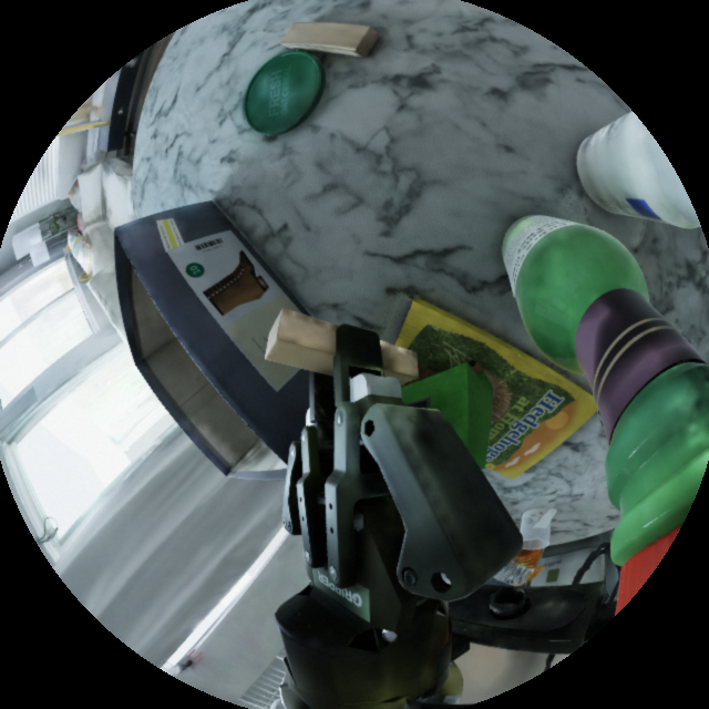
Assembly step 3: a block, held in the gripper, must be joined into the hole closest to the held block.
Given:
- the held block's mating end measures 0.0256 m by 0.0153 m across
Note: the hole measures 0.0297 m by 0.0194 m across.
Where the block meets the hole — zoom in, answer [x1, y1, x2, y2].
[250, 150, 590, 490]
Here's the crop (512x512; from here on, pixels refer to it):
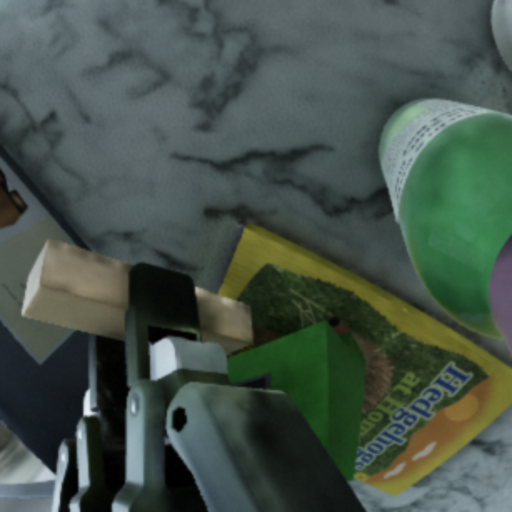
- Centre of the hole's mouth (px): (237, 402)
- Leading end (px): (230, 334)
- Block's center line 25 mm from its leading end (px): (174, 320)
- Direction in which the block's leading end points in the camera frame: [0.87, 0.23, 0.44]
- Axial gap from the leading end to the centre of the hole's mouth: 34.6 mm
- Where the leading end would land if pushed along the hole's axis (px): (279, 378)
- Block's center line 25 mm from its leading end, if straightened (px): (185, 295)
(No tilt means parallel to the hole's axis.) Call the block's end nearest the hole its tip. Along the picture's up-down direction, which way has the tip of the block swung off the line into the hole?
Upward
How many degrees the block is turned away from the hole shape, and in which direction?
6° clockwise
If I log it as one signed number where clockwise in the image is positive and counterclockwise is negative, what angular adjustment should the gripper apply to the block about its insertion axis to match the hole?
-6°
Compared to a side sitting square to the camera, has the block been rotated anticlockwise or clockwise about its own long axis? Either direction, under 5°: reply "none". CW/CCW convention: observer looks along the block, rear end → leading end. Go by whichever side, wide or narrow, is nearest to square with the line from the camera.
Anticlockwise
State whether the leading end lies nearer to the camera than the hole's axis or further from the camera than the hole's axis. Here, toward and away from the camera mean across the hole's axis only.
Nearer
